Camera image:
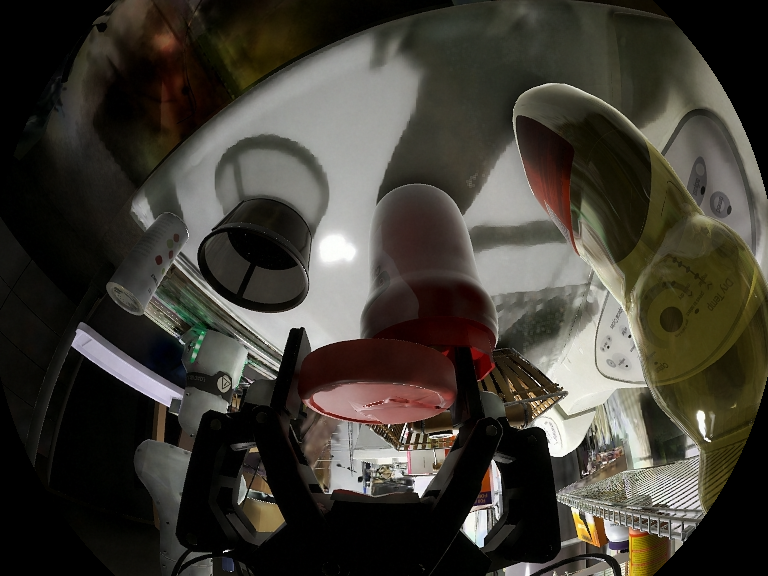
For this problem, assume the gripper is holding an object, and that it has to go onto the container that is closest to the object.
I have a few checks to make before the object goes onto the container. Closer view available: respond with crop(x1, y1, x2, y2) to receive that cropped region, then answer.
crop(200, 170, 590, 560)
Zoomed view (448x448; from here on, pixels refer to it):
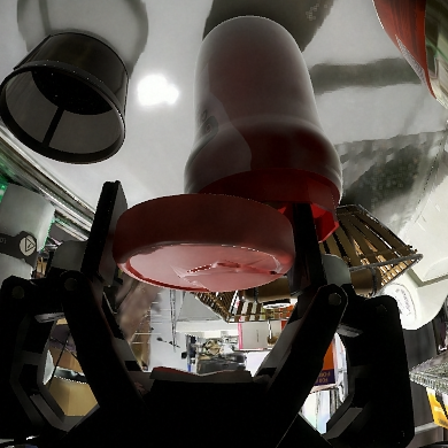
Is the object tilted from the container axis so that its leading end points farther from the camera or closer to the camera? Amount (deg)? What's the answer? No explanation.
1 degree farther
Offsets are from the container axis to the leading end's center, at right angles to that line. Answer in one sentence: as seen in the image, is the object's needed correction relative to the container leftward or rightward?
Its needed correction is rightward.
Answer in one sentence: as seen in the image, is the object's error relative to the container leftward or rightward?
Its error is leftward.
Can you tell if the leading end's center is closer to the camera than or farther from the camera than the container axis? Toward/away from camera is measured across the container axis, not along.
closer
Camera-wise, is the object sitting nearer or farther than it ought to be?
nearer
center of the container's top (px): x=267, y=235
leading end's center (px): x=204, y=238
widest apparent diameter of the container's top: 144 px
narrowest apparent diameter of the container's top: 56 px
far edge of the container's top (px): x=263, y=257
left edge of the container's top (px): x=195, y=237
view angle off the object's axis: 67 degrees
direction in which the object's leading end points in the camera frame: [0.01, -0.74, 0.67]
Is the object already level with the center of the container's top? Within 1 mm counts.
no
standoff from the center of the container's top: 4.0 mm
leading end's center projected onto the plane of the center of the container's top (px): x=204, y=228
